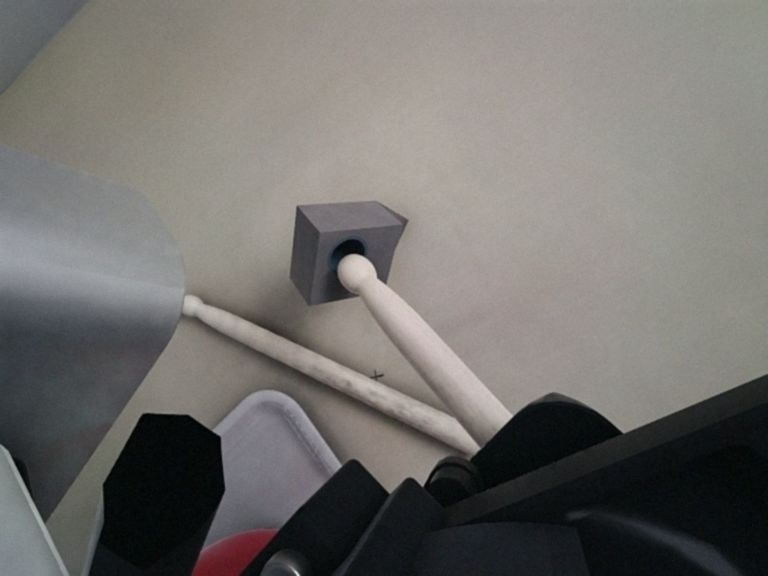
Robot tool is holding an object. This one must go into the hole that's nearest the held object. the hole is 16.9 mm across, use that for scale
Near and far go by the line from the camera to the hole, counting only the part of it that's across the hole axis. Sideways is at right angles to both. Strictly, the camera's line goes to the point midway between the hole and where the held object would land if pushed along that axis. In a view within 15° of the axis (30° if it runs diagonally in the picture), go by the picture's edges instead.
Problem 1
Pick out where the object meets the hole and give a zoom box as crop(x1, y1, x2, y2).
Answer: crop(290, 210, 420, 340)
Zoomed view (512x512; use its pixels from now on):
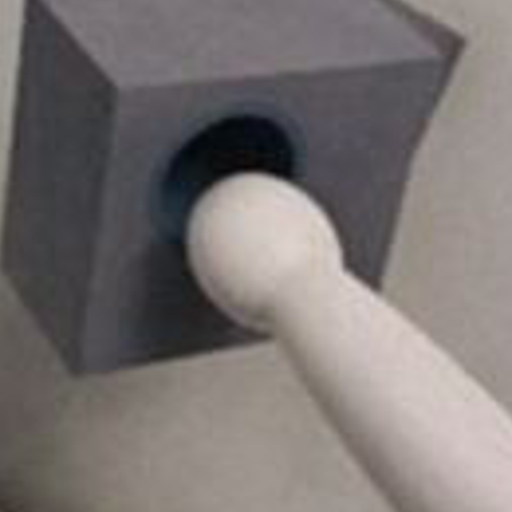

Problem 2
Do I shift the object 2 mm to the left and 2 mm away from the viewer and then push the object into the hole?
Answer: Not yet. That move goes the wrong way. Swing the object's back end 7 degrees toward the viewer, pivoting on its leading end. Shift the object 2 mm to the right and 2 mm away from the viewer. Then slide it straight in.
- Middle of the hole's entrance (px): [228, 181]
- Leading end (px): [216, 198]
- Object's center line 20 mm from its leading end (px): [316, 311]
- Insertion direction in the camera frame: [-0.51, -0.57, 0.64]
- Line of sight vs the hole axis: 44 degrees
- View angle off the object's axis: 51 degrees
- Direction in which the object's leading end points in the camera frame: [-0.57, -0.62, 0.54]
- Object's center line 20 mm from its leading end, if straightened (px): [305, 301]
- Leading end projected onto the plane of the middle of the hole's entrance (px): [204, 184]
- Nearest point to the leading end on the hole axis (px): [240, 195]
